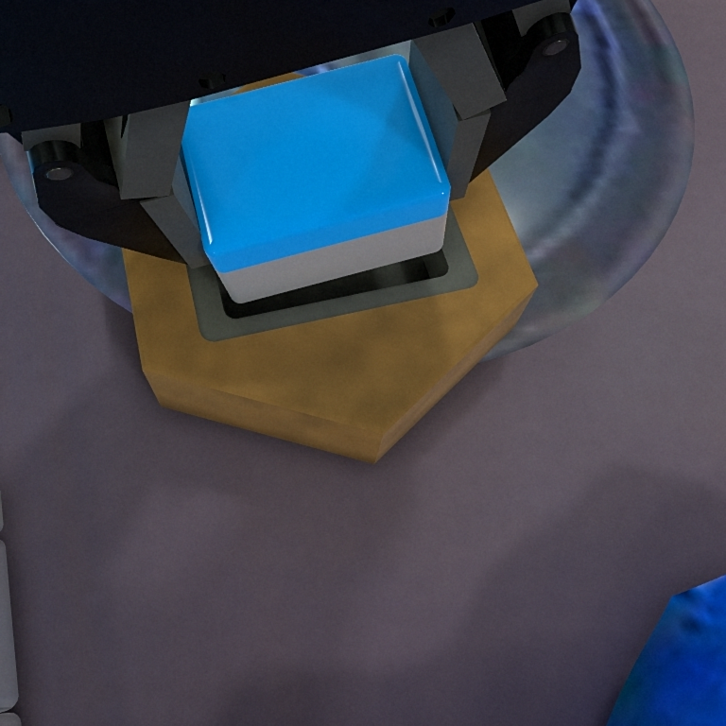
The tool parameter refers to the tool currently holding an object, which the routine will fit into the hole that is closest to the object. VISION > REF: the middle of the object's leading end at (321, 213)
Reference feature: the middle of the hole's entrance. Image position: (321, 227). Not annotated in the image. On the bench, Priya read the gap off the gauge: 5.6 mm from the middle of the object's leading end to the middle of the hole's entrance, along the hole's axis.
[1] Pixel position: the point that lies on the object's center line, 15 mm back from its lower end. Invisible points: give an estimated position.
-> (314, 179)
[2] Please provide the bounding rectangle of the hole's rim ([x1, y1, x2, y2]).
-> [195, 146, 451, 320]
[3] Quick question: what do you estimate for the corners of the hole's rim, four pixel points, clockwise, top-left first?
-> (195, 182), (403, 146), (451, 274), (226, 320)
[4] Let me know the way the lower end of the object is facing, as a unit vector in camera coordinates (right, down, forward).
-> [0.04, 0.30, 0.95]
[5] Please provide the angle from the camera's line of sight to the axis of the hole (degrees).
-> 35
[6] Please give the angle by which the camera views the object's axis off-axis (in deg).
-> 30
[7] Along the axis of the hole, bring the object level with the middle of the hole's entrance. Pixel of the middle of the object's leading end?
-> (321, 226)
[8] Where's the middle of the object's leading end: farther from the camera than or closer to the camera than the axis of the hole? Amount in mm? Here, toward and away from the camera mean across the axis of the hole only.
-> 0.3 mm farther
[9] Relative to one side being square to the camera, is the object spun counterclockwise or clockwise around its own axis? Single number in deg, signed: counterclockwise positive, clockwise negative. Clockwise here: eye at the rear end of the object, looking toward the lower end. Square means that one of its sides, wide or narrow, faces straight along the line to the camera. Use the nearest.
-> +4
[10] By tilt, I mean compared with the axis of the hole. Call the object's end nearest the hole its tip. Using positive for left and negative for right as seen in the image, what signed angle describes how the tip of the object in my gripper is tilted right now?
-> -7°
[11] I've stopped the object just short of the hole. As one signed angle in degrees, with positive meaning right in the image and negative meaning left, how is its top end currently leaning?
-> -7°
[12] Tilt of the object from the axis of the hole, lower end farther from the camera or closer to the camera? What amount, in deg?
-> 7° farther
